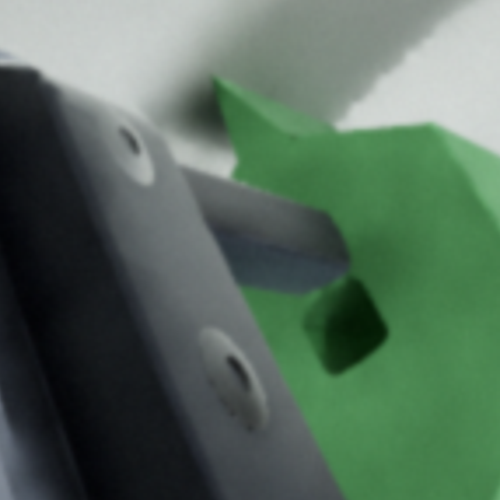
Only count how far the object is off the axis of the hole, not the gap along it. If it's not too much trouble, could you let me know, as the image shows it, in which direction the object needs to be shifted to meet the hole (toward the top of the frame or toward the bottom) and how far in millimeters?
Toward the bottom of the frame, 7 mm
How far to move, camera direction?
1 mm toward the camera.
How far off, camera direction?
1 mm too far from the camera.
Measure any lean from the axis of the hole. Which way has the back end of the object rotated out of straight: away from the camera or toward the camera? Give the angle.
Toward the camera, 7.3°
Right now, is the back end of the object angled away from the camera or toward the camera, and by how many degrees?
Toward the camera, 7.3 degrees
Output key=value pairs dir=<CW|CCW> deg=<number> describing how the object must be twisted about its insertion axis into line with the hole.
dir=CCW deg=6.5
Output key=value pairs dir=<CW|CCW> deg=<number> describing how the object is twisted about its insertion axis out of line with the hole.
dir=CW deg=6.5
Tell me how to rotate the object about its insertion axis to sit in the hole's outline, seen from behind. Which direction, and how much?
Counterclockwise, 6.5 degrees
